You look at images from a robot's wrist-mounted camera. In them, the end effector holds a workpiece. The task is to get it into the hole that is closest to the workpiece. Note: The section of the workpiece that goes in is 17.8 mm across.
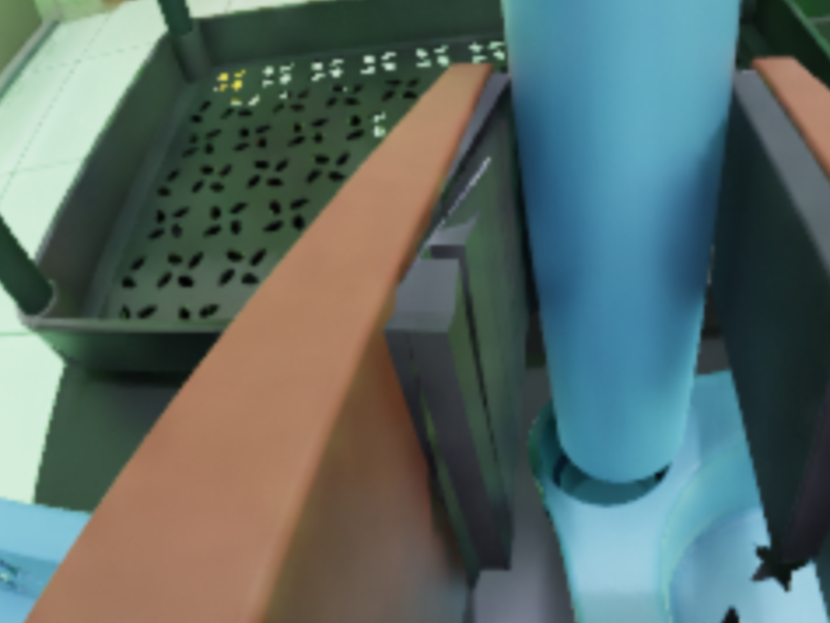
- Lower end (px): (621, 433)
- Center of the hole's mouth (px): (606, 444)
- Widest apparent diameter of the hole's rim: 132 px
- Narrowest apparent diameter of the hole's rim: 116 px
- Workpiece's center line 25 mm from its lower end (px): (621, 320)
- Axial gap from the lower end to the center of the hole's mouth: 3.7 mm
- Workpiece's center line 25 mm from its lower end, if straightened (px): (622, 344)
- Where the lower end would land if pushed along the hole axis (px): (621, 442)
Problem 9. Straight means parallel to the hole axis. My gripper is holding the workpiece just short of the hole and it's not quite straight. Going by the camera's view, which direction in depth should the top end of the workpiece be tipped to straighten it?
Toward the camera
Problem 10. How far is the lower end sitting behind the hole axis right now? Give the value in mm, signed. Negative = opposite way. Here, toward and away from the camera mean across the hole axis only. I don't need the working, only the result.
+0.3
